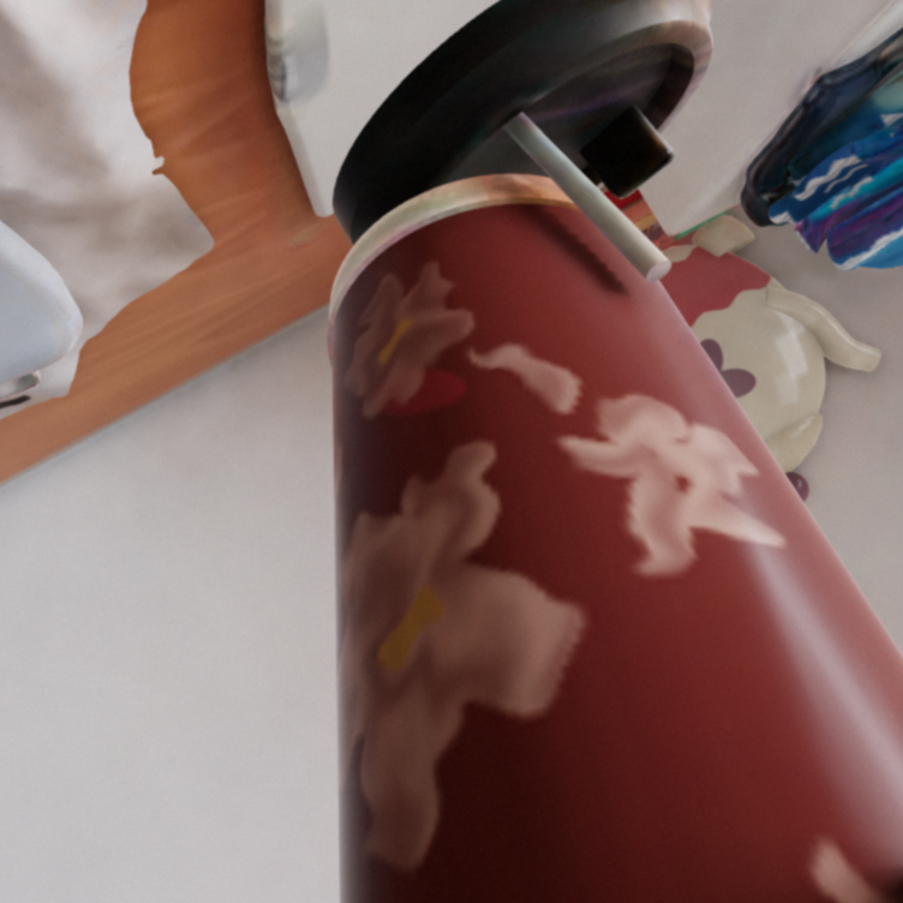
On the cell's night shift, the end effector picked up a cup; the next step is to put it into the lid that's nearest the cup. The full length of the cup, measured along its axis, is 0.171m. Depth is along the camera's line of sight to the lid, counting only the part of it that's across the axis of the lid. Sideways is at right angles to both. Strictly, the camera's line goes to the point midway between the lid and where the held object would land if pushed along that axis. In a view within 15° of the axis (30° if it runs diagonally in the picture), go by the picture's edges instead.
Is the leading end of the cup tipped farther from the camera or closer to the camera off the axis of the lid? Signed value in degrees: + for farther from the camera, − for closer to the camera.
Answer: 34
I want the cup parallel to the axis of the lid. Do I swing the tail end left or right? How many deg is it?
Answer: 10° right
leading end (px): [481, 299]
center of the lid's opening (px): [549, 166]
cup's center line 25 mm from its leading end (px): [507, 387]
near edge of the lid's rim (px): [524, 109]
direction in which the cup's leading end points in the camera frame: [-0.04, -0.66, 0.75]
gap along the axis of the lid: 18.5 mm
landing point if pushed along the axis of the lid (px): [434, 230]
